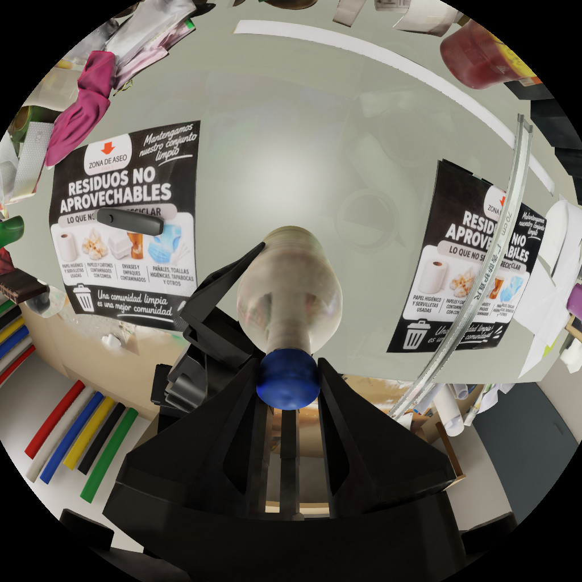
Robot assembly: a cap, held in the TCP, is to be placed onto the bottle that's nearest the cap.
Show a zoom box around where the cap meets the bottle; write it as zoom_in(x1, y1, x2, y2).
zoom_in(240, 300, 340, 400)
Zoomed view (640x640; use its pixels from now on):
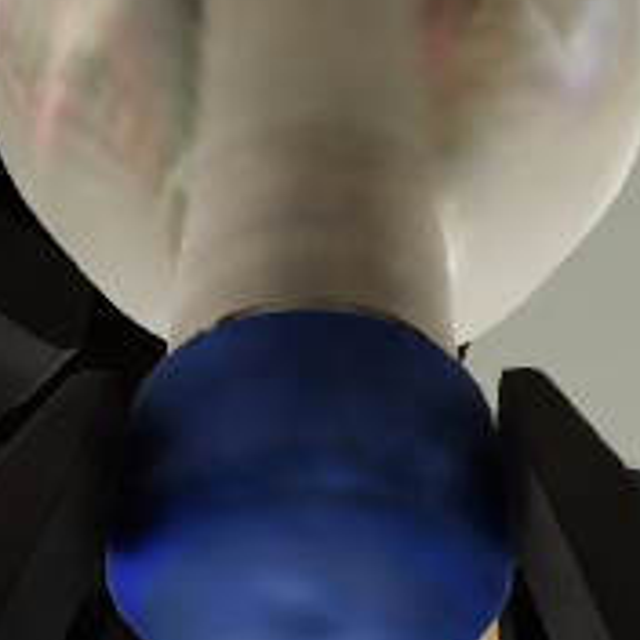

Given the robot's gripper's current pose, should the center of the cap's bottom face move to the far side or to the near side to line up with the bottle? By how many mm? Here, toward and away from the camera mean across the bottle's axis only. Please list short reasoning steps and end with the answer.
Leading end at (310, 450), bottle at (311, 411)
Gap along the axis ≈ 5.9 mm
Pushed straight on, it lands at (311, 396)
Its miss has a component of 15.0 px to the near side
Scale that way ≈ 8.84 px/mm
Offset = 15.0 / 8.84 = 1.7 mm
Final answer: 1.7 mm to the far side
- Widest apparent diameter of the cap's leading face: 370 px
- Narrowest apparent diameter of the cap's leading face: 258 px
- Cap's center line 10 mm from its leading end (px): (309, 547)
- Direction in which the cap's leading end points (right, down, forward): [-0.01, -0.42, 0.91]
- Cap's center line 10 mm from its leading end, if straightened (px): (307, 549)
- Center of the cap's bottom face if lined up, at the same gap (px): (310, 465)
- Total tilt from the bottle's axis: 1°
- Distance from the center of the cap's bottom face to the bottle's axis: 1.7 mm
